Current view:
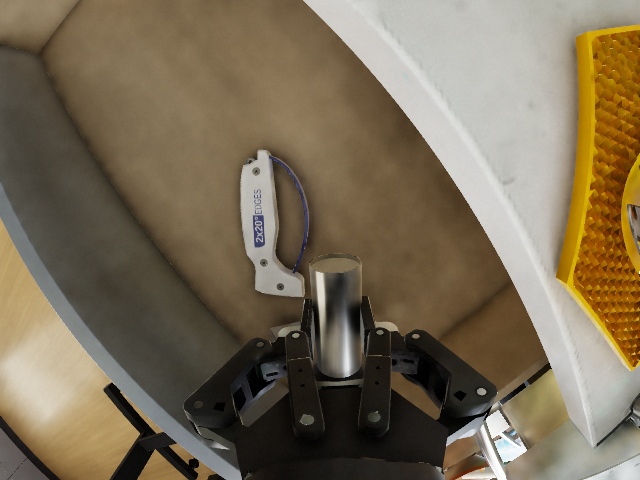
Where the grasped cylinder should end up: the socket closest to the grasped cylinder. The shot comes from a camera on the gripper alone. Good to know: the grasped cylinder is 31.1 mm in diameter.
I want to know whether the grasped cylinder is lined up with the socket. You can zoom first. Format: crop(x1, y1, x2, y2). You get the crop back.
crop(220, 240, 410, 430)
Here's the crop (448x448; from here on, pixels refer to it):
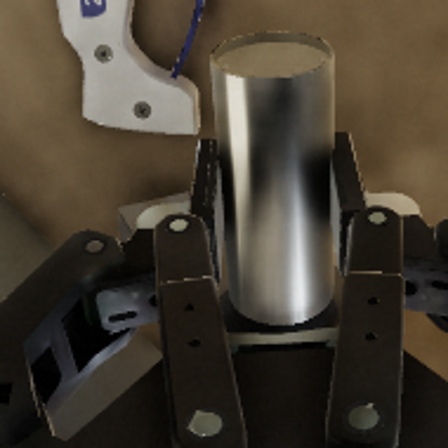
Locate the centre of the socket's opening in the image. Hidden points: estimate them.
[273, 311]
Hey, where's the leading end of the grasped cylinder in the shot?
[281, 290]
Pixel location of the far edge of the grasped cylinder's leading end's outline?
[280, 259]
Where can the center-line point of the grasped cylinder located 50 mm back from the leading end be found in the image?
[275, 148]
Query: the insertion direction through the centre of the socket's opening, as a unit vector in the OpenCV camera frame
[0.06, 0.97, 0.22]
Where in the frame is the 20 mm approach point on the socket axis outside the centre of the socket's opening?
[271, 257]
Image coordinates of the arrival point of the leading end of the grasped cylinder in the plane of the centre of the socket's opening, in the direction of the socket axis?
[282, 314]
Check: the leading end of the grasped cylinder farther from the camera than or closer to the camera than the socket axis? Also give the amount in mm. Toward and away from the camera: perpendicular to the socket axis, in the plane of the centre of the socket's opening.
closer, 1.9 mm
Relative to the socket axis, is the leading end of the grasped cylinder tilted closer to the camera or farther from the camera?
farther
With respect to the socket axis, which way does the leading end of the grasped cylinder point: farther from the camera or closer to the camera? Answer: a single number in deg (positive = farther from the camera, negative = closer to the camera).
+5
